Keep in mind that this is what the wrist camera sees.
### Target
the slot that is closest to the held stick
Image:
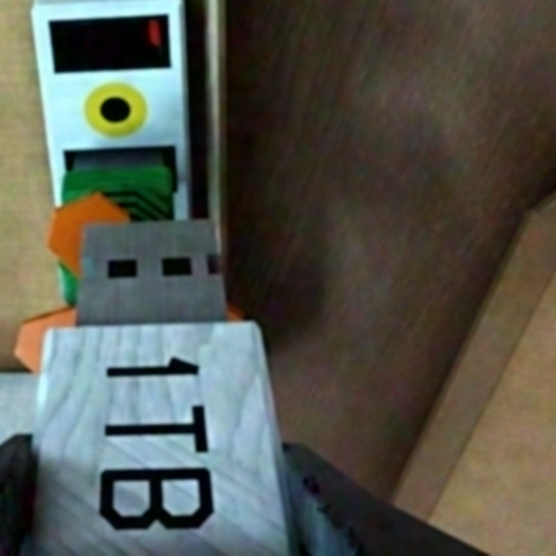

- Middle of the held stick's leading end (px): (149, 237)
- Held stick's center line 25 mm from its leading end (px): (151, 310)
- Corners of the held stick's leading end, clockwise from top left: (83, 221), (213, 216), (214, 253), (87, 258)
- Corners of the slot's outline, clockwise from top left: (53, 24), (163, 18), (165, 64), (58, 69)
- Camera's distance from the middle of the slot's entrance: 29.8 cm
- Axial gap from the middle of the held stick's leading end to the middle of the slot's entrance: 92.0 mm
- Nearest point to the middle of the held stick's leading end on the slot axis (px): (98, 206)
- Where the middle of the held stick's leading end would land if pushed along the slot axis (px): (146, 68)

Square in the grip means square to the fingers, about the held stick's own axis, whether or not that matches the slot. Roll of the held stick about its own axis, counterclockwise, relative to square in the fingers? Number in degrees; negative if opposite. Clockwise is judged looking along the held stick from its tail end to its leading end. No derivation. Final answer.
1.2

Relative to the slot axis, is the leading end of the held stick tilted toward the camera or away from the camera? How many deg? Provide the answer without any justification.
1.1 degrees toward

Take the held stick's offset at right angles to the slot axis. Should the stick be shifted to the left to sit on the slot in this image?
Yes

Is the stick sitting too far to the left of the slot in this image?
No

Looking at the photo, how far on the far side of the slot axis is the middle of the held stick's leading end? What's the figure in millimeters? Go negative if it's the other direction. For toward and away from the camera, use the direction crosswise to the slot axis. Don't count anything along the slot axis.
9.4

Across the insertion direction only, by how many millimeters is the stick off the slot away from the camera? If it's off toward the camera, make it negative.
+9.4 mm
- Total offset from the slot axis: 16.3 mm
